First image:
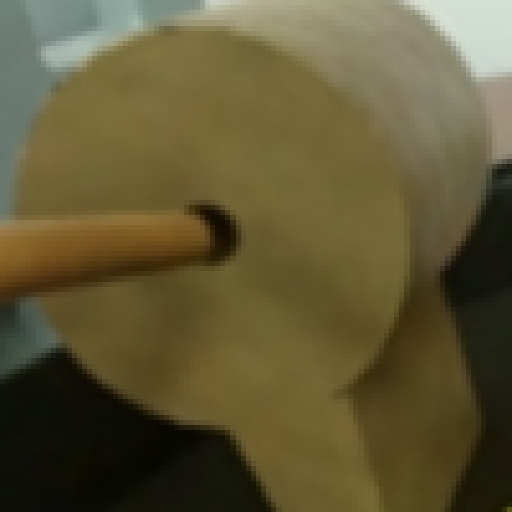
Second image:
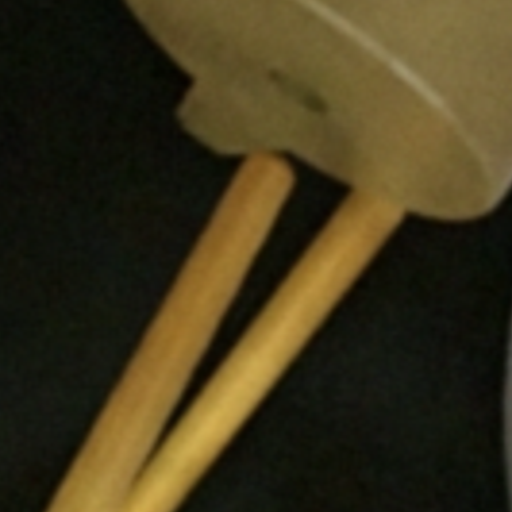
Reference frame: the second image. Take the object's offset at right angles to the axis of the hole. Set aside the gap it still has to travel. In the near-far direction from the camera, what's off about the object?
It's too near the camera.
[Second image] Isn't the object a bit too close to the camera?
Yes
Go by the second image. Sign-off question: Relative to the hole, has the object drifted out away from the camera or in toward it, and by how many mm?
In toward the camera, 0.9 mm
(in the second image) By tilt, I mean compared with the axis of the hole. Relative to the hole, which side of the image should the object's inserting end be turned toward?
Right
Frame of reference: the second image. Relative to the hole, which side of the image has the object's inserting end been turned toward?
Left
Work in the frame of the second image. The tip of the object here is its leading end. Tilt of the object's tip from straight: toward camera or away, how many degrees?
Away, 14°
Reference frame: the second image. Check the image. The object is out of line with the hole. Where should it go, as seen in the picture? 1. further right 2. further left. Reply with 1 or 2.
2
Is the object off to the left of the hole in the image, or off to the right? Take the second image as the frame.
It's off to the right.
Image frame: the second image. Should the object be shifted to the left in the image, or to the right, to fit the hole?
It should be shifted to the left.
